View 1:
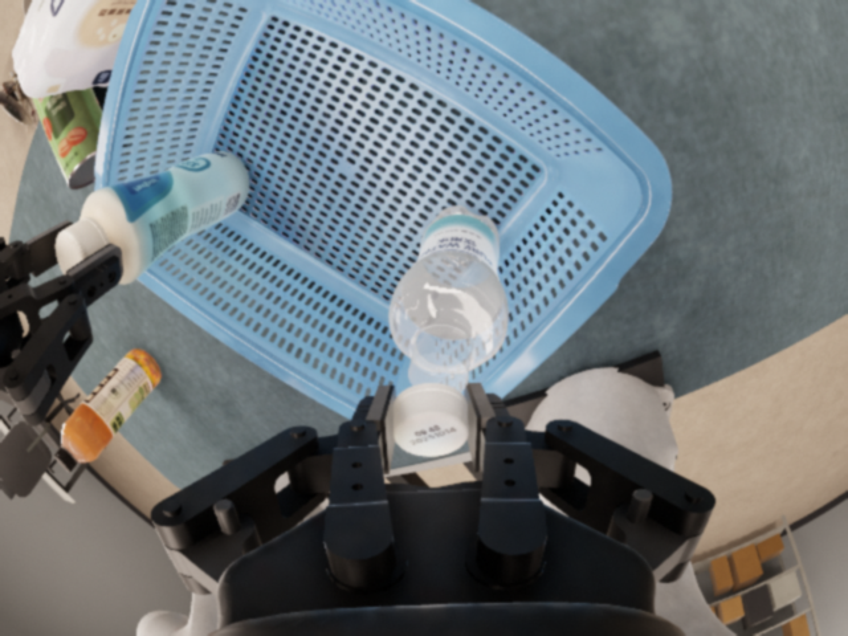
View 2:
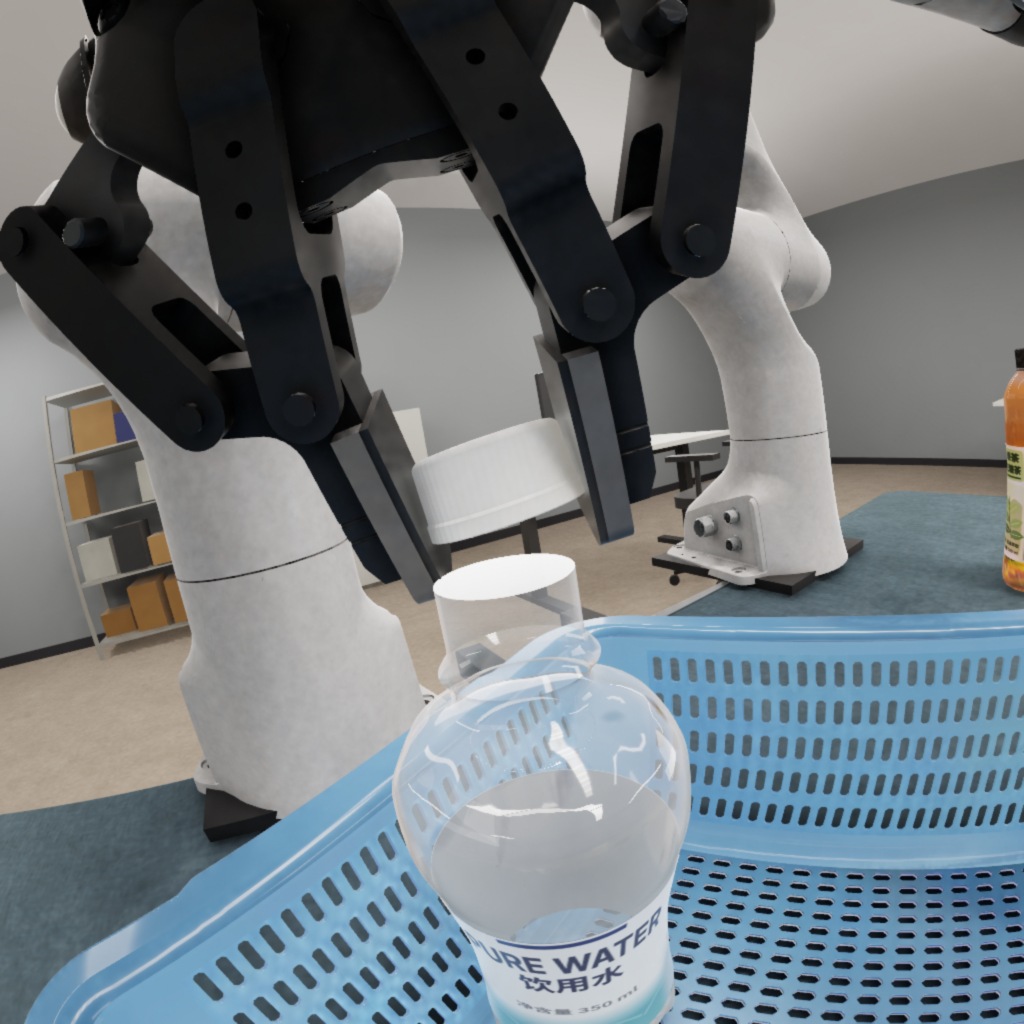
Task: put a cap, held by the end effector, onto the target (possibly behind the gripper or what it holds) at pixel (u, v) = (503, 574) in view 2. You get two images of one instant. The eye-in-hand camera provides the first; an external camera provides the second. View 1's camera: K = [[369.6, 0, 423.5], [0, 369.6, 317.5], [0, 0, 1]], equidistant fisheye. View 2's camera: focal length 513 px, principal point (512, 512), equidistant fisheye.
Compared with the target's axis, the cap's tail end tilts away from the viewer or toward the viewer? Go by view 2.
away
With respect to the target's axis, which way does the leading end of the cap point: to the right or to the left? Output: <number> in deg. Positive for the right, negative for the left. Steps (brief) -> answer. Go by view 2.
Leading end at (508, 516)
10 mm back along its center line: (491, 466)
If it were straight, that would be at (499, 464)
The difference has a component of 8.6 px to the left
At about 5.35 px/mm, that's 8.6 / 5.35 = 1.6 mm
Its tail end leans asin(1.6 / 10) = 9° that way, so its leading end points to the right
=> 9
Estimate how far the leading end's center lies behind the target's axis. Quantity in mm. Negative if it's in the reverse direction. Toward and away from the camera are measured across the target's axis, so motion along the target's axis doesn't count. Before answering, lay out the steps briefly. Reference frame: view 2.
View 2: leading end at (508, 516), target at (503, 574)
View 1: leading end at (430, 408), target at (438, 376)
Let g be the gap along the axis, d the offset away from view 2's camera, and s the offset to the right in view 2
s ≈ 2.6 mm
In view 2 it looks 10.6 mm out along the axis: 0.96 g + 0.27 d = 10.6
In view 1 it looks 13.3 mm out along the axis: 0.67 g + 0.73 d + 0.13 s = 13.3
Solving: g = 8.2 mm, d = 10.3 mm
=> 10.3
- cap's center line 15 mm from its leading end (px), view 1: (431, 437)
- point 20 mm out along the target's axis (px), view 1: (431, 412)
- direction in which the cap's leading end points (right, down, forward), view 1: [-0.02, -0.58, 0.81]
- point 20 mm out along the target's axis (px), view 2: (483, 459)
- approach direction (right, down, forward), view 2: [0.16, 0.97, 0.16]
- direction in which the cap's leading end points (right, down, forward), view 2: [0.32, 0.94, 0.10]
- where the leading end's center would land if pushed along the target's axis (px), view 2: (515, 557)
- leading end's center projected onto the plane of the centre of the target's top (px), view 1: (432, 394)
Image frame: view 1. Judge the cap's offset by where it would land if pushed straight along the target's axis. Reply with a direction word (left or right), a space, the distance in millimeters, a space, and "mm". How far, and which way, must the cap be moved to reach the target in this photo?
right 0.8 mm
